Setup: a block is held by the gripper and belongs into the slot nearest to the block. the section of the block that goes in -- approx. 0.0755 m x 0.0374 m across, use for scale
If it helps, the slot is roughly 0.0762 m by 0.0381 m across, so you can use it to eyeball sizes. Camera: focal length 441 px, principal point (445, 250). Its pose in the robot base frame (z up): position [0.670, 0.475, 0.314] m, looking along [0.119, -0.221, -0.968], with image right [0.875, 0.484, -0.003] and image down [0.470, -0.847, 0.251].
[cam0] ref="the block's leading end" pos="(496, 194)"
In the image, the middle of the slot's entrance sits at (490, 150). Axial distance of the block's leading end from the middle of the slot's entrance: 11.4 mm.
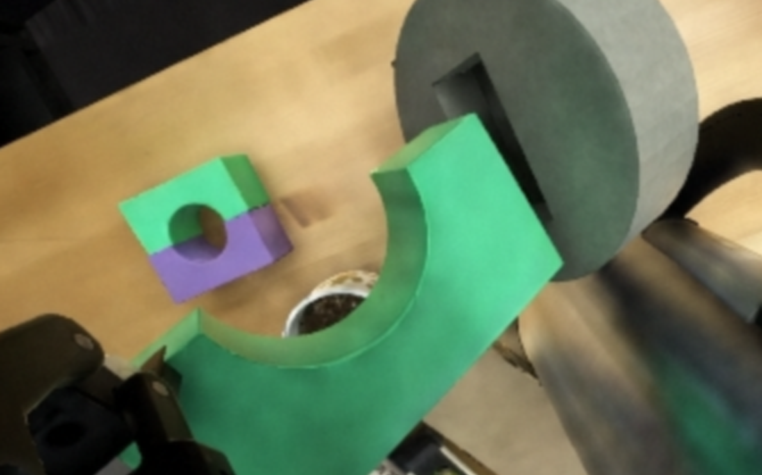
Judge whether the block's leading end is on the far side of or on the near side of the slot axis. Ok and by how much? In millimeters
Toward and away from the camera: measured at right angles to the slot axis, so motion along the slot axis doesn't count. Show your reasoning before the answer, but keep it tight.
Leading end at (496, 194), slot at (490, 150)
Gap along the axis ≈ 11.4 mm
Pushed straight in, it lands at (513, 183)
Its miss has a component of 3.8 px to the near side
Scale that way ≈ 1.44 px/mm
Offset = 3.8 / 1.44 = 2.6 mm
So: 2.6 mm to the near side
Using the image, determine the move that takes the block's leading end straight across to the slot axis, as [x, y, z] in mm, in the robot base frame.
[-16.0, 7.4, -4.3]
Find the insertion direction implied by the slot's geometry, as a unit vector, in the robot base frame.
[0.46, 0.68, -0.57]
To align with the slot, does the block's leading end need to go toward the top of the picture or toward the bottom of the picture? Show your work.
Leading end at (496, 194), slot at (490, 150)
Gap along the axis ≈ 11.4 mm
Pushed straight in, it lands at (513, 183)
Its miss has a component of 40.4 px toward the bottom of the picture
Scale that way ≈ 2.25 px/mm
Offset = 40.4 / 2.25 = 18.0 mm
So: Up
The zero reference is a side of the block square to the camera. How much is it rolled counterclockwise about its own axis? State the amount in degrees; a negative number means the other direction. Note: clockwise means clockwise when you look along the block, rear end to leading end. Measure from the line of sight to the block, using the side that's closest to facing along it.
-22
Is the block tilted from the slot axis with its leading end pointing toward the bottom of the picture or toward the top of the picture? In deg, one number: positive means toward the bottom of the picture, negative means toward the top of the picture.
-9
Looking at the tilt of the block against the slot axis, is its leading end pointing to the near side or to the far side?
Near side
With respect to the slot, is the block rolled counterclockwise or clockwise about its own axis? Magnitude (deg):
5° clockwise
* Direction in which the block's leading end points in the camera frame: [0.69, -0.64, 0.34]
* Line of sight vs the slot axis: 51°
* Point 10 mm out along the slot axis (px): (474, 159)
